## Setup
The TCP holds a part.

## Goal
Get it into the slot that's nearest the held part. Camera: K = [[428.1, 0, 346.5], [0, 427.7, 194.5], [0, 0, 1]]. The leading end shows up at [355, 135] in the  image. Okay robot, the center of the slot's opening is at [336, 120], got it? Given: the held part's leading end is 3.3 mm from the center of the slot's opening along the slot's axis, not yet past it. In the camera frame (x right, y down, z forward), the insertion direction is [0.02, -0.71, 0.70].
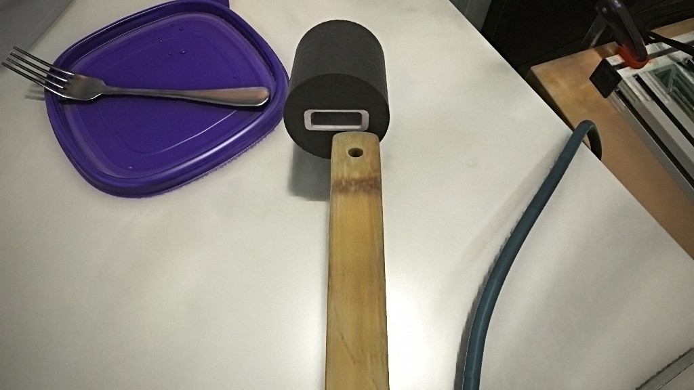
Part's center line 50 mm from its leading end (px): [355, 201]
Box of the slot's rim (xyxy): [310, 111, 362, 128]
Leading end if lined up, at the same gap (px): [336, 124]

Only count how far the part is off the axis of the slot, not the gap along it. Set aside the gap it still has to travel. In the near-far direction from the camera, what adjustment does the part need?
Move it nearer the camera.

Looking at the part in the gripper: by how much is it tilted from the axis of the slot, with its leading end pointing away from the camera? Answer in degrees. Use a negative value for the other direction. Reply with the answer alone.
1
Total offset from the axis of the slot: 0.0127 m
